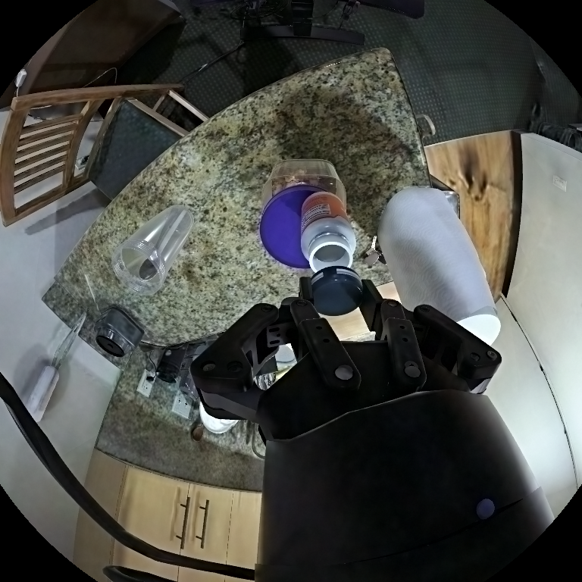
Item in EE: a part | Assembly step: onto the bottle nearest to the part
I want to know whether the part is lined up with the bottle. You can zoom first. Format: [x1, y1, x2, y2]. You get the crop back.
[300, 220, 400, 320]
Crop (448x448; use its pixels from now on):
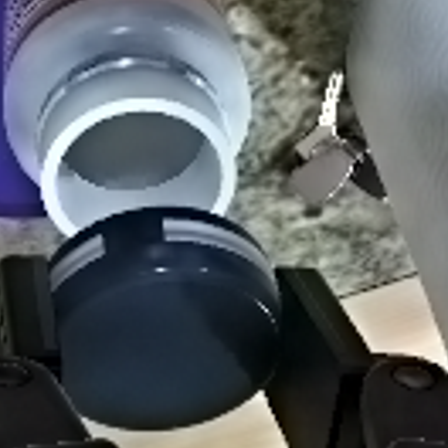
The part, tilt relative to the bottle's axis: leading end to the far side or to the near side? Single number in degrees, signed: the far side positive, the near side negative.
-5
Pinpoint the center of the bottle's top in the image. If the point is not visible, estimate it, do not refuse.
(139, 182)
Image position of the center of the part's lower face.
(155, 294)
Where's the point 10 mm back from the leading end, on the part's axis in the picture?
(161, 340)
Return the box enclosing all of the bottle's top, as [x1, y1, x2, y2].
[40, 97, 236, 259]
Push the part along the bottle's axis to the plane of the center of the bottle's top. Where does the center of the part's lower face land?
(139, 182)
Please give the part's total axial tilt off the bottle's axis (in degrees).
5 deg
